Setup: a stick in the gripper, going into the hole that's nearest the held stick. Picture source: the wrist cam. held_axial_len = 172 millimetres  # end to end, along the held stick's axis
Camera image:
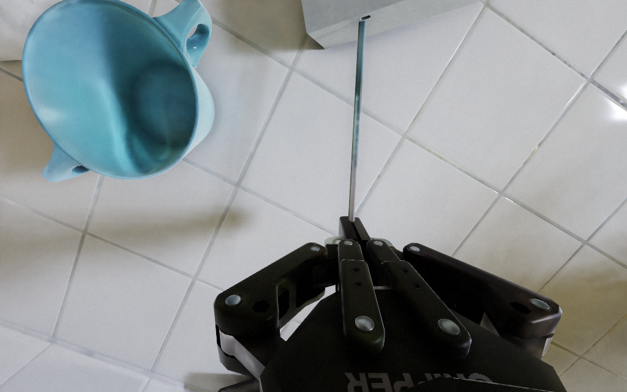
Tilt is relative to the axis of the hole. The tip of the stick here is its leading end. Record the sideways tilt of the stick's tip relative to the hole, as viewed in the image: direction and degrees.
Right, 9°

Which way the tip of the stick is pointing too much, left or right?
It points too much to the right.

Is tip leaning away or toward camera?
away

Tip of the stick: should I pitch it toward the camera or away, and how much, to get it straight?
Toward, 12°

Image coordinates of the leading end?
(362, 22)

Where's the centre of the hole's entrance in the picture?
(365, 17)

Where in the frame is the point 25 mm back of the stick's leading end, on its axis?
(359, 65)

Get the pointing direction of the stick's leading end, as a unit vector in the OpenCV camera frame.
[0.03, -0.99, -0.12]

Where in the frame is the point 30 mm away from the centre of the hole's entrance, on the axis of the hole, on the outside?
(370, 71)

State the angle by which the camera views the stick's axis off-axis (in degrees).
61

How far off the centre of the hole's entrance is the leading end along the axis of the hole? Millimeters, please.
1.3 mm

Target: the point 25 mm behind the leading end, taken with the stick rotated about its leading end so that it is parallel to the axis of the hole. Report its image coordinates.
(366, 66)
